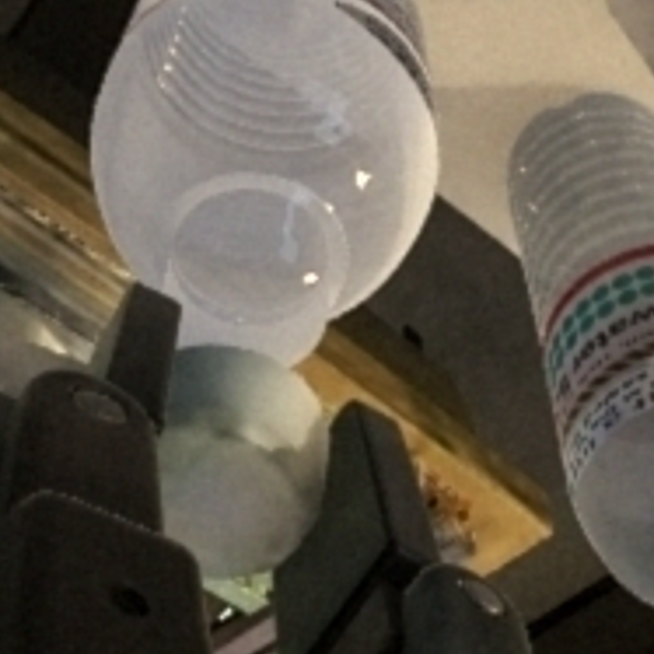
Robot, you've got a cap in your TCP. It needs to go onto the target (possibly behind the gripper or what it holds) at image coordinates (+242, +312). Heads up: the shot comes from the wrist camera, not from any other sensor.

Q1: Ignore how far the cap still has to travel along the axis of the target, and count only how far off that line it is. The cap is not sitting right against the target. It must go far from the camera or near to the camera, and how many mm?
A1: Near to the camera, by 1.6 mm.
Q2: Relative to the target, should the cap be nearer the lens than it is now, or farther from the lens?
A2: Nearer
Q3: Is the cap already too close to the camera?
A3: No
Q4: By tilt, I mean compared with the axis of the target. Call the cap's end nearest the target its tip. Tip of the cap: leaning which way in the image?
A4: Right
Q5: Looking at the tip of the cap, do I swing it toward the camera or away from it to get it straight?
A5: Toward
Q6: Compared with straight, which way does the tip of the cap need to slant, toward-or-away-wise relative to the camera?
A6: Toward the camera
